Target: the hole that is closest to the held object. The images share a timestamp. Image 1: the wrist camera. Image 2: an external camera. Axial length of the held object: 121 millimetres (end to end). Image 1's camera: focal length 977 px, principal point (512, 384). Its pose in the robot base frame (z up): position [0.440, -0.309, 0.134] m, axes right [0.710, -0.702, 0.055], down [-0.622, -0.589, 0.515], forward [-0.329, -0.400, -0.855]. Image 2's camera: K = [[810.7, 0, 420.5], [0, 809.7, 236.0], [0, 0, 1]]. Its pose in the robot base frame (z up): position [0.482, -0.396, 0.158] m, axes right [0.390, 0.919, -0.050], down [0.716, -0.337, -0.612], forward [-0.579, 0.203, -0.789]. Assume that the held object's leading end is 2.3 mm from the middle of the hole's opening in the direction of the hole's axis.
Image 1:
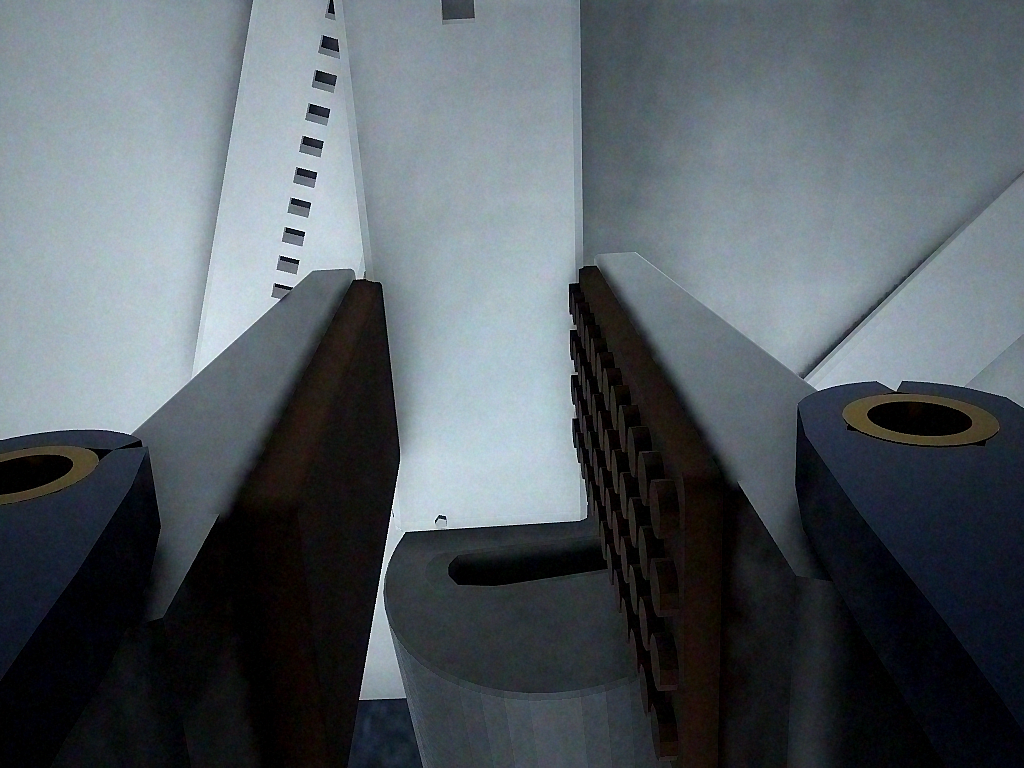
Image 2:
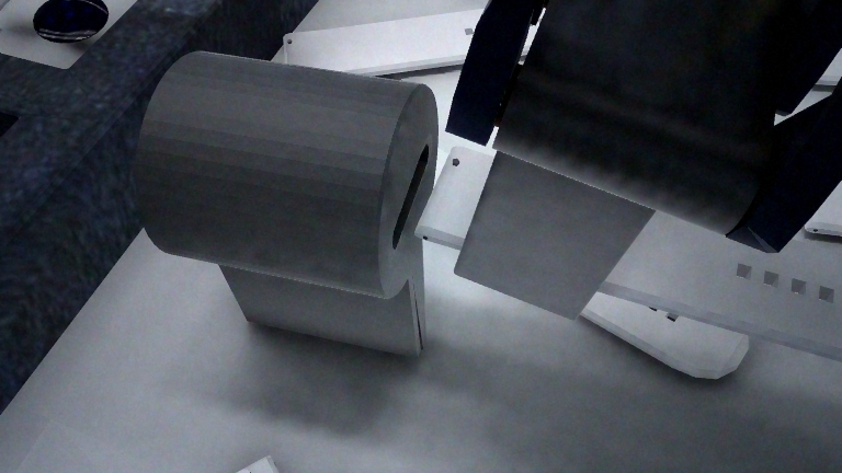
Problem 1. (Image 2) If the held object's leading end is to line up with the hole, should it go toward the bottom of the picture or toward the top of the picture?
down

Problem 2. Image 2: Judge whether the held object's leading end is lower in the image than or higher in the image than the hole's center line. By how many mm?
higher, 1.4 mm

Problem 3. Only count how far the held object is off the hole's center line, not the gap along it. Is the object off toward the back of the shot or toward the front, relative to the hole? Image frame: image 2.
Toward the back

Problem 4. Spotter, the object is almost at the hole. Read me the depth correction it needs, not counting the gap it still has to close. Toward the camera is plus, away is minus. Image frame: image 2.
+7.9 mm

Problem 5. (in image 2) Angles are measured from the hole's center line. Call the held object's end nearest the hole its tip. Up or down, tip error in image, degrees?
Up 6°

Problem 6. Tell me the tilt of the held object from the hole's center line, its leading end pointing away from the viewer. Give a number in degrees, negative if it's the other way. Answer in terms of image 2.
-1
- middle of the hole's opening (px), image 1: (550, 561)
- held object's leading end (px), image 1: (491, 522)
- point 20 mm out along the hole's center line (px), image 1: (532, 410)
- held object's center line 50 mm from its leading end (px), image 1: (461, 66)
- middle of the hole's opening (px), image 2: (411, 193)
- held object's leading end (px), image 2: (434, 189)
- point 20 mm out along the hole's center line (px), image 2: (525, 213)
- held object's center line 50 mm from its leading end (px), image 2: (711, 267)
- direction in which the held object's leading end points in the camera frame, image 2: [-0.94, -0.28, 0.18]
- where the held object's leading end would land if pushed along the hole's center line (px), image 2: (422, 187)
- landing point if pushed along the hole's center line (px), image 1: (493, 537)

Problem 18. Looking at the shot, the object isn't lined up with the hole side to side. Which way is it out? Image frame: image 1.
Left

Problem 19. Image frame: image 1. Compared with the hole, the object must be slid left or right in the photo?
Right

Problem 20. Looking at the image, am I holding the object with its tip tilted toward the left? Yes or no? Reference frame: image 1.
Yes

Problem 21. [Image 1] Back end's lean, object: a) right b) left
a
